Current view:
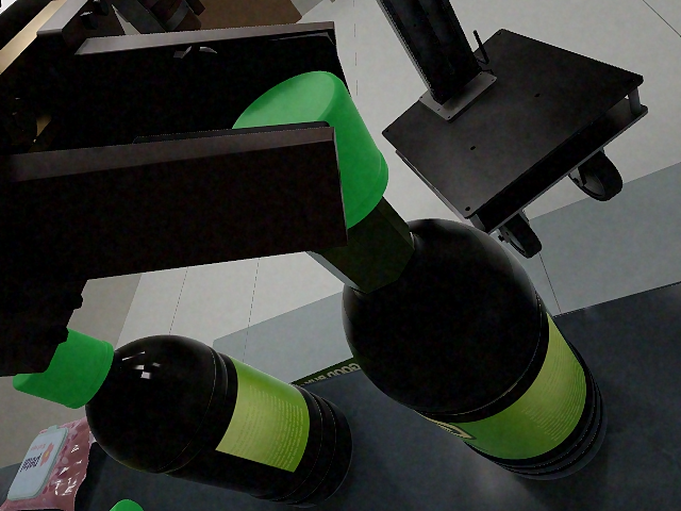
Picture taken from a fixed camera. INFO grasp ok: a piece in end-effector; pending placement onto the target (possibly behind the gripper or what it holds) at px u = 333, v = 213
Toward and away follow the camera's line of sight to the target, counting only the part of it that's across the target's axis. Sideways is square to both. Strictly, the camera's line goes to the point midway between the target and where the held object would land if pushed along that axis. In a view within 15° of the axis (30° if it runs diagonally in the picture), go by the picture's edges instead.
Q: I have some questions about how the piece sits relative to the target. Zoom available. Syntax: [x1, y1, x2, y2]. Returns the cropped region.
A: [210, 40, 450, 280]
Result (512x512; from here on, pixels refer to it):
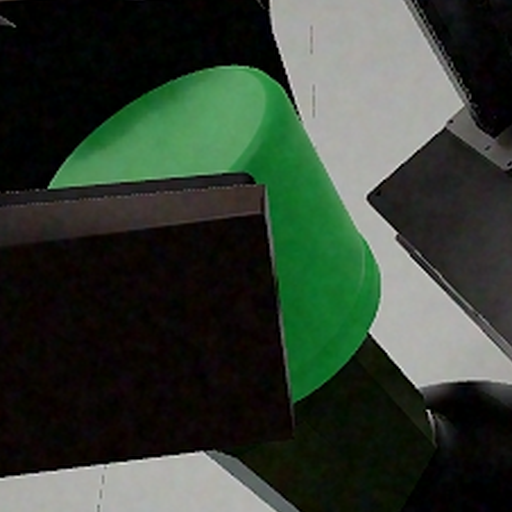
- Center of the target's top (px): (263, 368)
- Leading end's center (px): (262, 323)
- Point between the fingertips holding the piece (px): (269, 190)
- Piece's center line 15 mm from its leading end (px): (201, 228)
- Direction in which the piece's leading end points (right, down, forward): [0.42, 0.57, 0.70]
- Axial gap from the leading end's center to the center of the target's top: 4 mm
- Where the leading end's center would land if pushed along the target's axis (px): (281, 343)
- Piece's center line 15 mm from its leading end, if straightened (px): (181, 239)
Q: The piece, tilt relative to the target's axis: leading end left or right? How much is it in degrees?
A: 9 deg left
